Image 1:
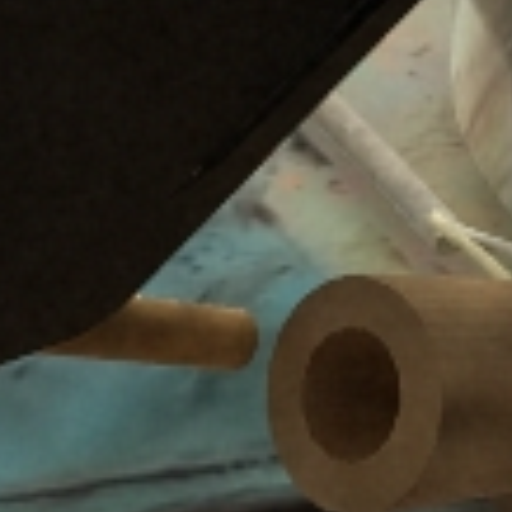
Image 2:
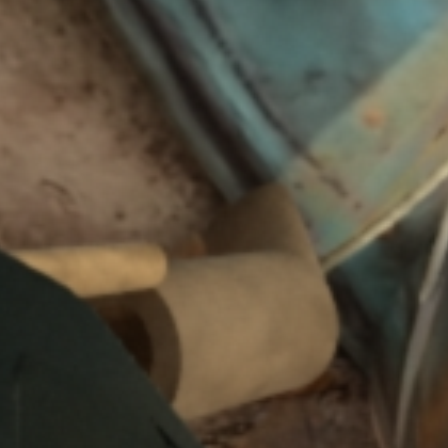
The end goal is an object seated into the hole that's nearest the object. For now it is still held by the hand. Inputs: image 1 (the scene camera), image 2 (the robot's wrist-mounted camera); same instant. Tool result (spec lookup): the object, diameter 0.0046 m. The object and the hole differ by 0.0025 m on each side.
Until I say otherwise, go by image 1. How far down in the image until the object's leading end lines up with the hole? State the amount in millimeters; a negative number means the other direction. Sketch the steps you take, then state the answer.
Leading end at [237, 339], hole at [349, 393]
Gap along the axis ≈ 1.6 mm
Pushed straight in, it lands at [252, 339]
Its miss has a component of 57.9 px up in the image
Scale that way ≈ 13.82 px/mm
Offset = 57.9 / 13.82 = 4.2 mm
Final answer: 4.2
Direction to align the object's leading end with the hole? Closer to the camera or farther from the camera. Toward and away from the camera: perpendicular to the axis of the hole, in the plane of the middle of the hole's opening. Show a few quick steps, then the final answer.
Image 1: leading end at [237, 339], hole at [349, 393]
Image 2: leading end at [147, 264], hole at [118, 349]
Let g be the gap along the axis, d the offset away from image 1's camera, and s the offset downward in image 1
s ≈ -4.2 mm
In image 1 it looks 8.4 mm out along the axis: 0.66 g + 0.75 d + 0.02 s = 8.4
In image 2 it looks -4.4 mm out along the axis: 0.69 g - 0.28 d + 0.67 s = -4.4
Solving: g = 1.7 mm, d = 9.8 mm
Final answer: Closer
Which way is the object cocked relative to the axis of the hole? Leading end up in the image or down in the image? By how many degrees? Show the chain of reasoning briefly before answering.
Leading end at [237, 339]
10 mm back along its center line: [132, 328]
If it were straight, that would be at [133, 341]
The difference has a component of 13.0 px up in the image
At about 14.62 px/mm, that's 13.0 / 14.62 = 0.9 mm
Its tail end leans asin(0.9 / 10) = 5° that way, so its leading end points down in the image
Final answer: 5° down
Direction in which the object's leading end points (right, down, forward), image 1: [0.58, 0.24, 0.77]
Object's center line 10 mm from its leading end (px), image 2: [84, 271]
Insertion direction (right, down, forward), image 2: [0.69, 0.07, 0.72]
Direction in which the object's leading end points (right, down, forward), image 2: [0.62, 0.08, 0.78]
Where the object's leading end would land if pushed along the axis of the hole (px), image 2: [158, 263]
